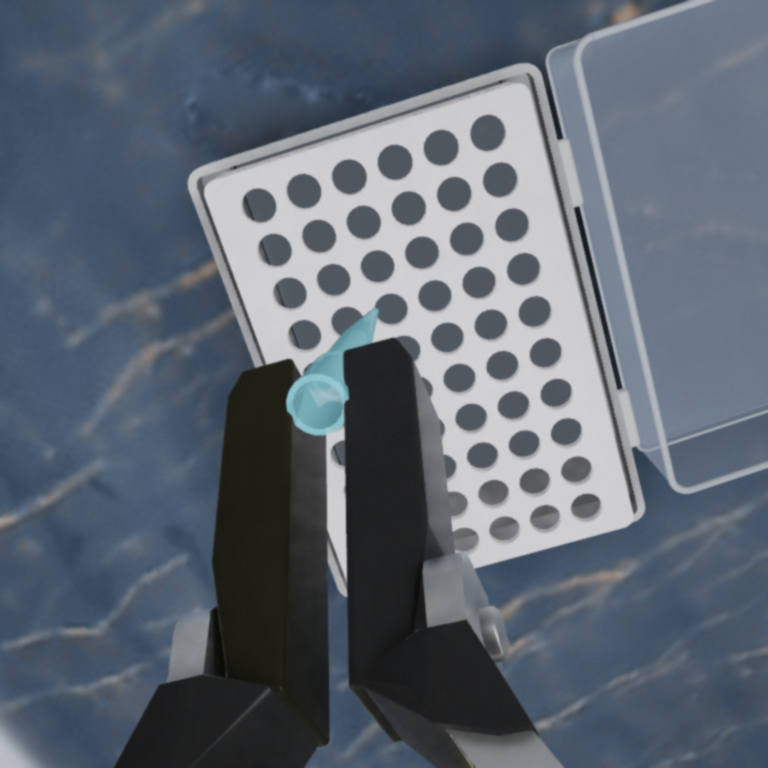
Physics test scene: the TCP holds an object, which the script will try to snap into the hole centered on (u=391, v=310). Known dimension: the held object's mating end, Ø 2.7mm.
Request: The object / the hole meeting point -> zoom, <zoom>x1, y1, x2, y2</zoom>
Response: <zoom>310, 240, 430, 360</zoom>
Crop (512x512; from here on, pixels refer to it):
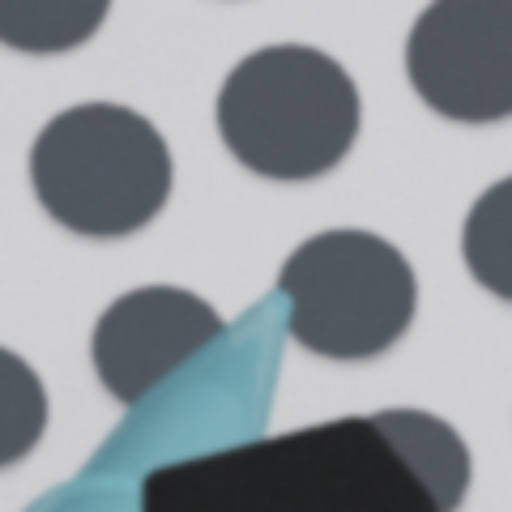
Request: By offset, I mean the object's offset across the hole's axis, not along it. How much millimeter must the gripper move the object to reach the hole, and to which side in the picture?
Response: 4 mm to the right
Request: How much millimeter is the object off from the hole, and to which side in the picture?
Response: 4 mm to the left
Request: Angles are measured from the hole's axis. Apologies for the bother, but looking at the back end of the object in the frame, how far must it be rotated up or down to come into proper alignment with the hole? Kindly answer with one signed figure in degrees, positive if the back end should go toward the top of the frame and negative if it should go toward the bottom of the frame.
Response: -3°
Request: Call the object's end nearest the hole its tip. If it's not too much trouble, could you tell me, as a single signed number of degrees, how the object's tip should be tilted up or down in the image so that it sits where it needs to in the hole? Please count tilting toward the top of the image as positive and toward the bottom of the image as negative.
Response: +3°
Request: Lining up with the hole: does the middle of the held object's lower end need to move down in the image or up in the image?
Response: Down
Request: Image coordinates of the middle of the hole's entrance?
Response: (346, 299)
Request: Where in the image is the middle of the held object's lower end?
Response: (277, 304)
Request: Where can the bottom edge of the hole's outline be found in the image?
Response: (346, 369)
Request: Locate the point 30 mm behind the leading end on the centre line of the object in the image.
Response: (194, 437)
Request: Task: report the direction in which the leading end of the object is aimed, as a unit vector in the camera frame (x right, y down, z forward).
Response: [0.11, -0.27, 0.96]
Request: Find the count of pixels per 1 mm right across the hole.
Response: 18.4
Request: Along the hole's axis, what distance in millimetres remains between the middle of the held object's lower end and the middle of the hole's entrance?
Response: Unclear from nearly end-on: probably 8 to 30 mm. A side view would settle it.
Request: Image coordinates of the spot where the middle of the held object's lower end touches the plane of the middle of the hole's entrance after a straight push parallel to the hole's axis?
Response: (278, 249)
